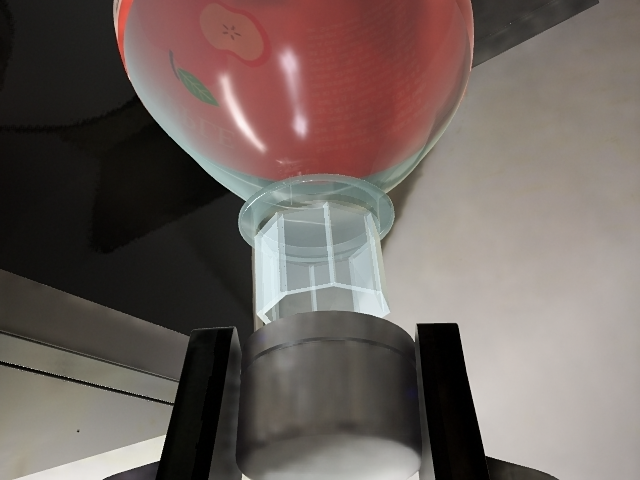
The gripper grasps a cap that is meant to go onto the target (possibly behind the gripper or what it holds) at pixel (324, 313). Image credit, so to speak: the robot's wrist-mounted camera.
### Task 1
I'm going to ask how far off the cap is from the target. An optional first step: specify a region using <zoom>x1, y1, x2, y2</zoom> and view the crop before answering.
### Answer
<zoom>140, 100, 520, 480</zoom>
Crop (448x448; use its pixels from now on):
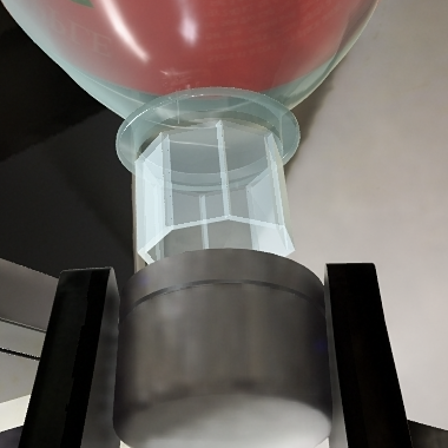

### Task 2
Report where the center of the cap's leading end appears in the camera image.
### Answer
(223, 301)

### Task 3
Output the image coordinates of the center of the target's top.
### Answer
(217, 251)

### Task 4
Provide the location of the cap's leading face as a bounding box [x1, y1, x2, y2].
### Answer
[120, 246, 325, 345]

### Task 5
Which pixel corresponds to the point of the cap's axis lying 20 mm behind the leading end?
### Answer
(225, 433)

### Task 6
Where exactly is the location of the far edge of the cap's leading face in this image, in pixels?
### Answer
(225, 345)

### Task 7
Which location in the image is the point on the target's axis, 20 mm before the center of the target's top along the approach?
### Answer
(227, 375)

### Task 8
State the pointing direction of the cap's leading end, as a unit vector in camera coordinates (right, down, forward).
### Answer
[-0.01, -0.78, 0.63]

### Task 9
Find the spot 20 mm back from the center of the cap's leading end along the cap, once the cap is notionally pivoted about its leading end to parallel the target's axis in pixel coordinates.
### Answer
(234, 439)

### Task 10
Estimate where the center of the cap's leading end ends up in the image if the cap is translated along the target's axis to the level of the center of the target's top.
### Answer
(218, 243)

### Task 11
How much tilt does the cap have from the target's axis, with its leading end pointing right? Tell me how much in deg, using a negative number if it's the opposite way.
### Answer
3

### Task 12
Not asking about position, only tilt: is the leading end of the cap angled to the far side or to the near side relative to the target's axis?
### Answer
far side

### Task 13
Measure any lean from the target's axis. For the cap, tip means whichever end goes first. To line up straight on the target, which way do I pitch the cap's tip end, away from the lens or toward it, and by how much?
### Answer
Toward the lens, 9°

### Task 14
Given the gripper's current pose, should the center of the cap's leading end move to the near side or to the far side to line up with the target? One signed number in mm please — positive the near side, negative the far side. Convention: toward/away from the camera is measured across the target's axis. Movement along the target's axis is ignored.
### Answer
-3.2

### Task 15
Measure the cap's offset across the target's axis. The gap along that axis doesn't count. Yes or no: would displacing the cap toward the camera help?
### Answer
No

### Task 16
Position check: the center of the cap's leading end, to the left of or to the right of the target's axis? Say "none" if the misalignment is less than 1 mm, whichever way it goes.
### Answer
none
